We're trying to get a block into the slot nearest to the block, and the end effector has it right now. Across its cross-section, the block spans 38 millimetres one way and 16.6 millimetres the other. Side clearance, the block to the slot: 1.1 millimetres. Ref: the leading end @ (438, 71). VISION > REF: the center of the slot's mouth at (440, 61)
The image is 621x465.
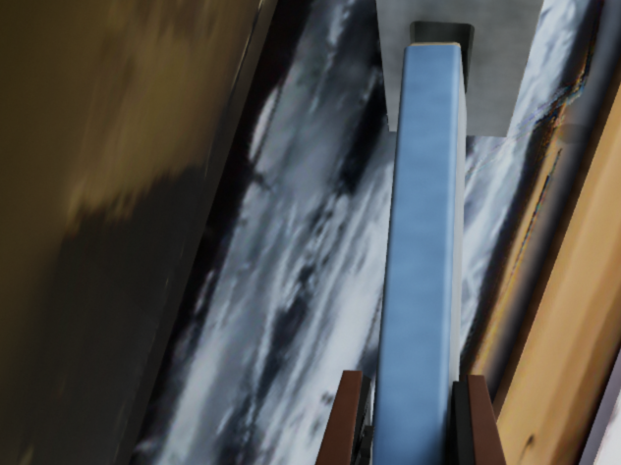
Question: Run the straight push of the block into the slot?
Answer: No. Swing the block's back end 4 degrees away from the camera, pivoting on its leading end. Turn it 7 degrees clockwise, as seen from its back end. Shift the block 2 mm toward the camera. Then push it straight in.
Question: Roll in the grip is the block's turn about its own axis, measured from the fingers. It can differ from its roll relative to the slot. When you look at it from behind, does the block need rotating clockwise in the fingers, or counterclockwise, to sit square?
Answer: clockwise
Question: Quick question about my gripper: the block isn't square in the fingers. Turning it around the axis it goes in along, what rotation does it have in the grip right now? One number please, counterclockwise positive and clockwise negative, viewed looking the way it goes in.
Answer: 9°
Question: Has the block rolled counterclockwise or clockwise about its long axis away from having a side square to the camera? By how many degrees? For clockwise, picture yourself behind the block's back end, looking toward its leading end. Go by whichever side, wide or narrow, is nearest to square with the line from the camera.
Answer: Counterclockwise, 7 degrees
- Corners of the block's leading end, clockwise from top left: (407, 39), (459, 38), (465, 99), (419, 100)
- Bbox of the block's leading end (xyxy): [407, 38, 465, 100]
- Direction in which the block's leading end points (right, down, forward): [0.05, -0.89, 0.45]
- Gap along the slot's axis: 2 mm
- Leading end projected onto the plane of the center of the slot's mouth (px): (438, 64)
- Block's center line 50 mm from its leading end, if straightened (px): (429, 220)
